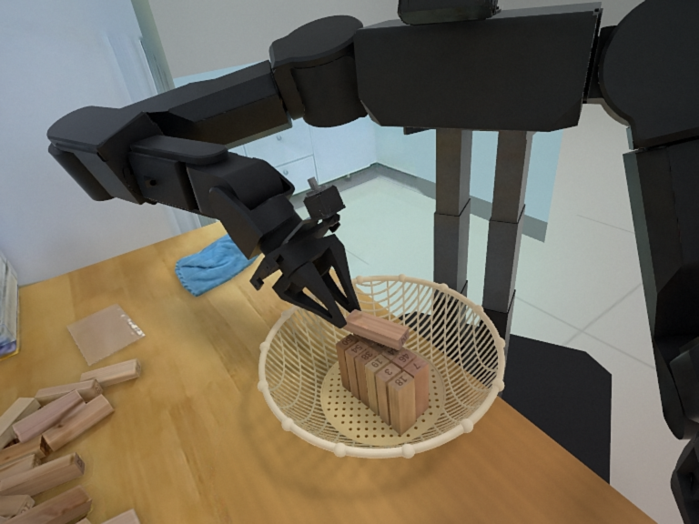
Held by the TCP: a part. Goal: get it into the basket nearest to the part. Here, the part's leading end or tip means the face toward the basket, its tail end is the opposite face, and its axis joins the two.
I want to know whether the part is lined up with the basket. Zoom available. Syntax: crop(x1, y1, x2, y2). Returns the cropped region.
crop(170, 134, 560, 524)
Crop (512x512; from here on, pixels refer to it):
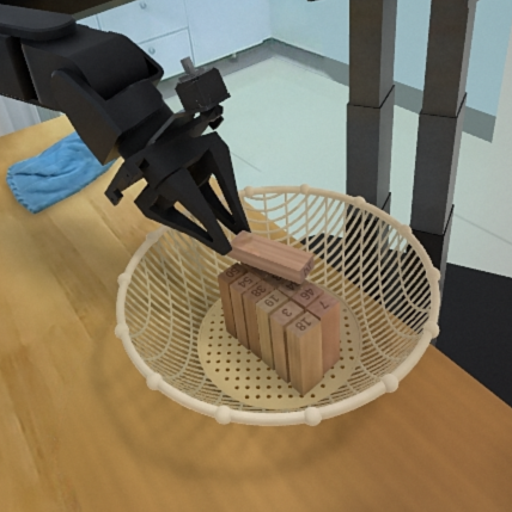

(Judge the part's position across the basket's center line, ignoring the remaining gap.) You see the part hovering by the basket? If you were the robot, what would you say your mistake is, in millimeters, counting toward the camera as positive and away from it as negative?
-11 mm

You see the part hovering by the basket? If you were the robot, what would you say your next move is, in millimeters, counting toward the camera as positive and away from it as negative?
+11 mm

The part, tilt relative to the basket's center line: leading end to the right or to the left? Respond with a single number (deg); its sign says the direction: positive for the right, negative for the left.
1

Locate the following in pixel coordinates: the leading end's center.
(271, 262)

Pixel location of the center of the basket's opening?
(272, 274)

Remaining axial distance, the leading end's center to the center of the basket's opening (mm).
3 mm

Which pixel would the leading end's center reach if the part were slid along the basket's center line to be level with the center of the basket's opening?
(271, 265)
